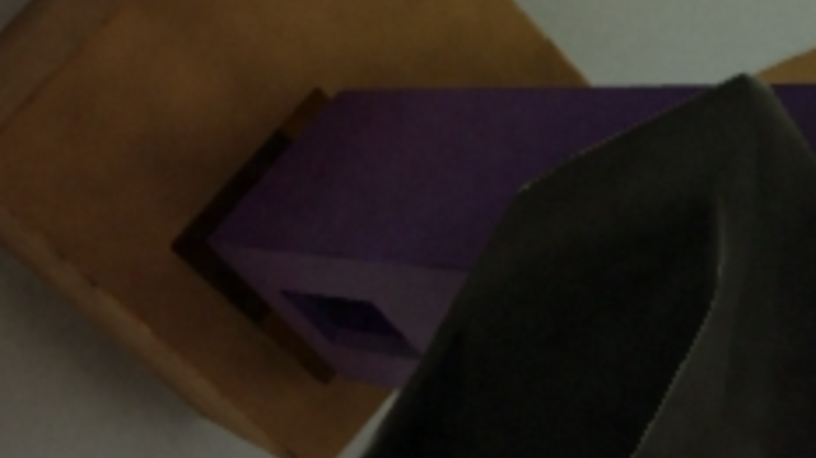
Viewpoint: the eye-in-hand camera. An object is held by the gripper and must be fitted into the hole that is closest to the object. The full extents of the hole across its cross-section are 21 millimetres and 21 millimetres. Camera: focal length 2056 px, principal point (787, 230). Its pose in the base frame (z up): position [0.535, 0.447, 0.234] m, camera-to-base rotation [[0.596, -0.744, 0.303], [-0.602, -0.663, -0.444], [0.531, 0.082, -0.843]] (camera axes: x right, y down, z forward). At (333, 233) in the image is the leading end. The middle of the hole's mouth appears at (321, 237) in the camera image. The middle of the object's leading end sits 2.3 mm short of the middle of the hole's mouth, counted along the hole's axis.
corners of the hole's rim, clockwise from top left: (316, 85), (462, 229), (325, 387), (167, 246)
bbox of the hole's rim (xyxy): [167, 85, 462, 387]
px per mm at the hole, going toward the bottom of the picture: 10.3
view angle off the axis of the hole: 20°
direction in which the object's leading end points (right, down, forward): [-0.66, -0.04, 0.75]
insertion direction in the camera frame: [-0.53, -0.08, 0.84]
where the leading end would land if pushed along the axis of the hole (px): (325, 232)
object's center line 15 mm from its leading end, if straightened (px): (390, 247)
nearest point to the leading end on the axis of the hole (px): (329, 239)

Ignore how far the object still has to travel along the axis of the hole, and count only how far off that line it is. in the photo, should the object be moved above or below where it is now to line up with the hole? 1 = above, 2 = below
2

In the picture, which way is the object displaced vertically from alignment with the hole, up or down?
Up

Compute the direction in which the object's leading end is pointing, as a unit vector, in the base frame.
[-0.13, 0.09, -0.99]

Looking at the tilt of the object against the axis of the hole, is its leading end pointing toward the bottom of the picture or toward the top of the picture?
down

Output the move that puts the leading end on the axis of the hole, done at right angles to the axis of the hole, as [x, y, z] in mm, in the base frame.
[-0.7, -0.1, 0.0]

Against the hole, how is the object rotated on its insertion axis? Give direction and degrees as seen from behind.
Clockwise 2°

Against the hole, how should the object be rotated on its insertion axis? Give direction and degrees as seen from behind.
Anticlockwise 2°

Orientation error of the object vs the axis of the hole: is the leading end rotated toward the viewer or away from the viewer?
toward

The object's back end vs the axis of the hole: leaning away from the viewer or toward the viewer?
away
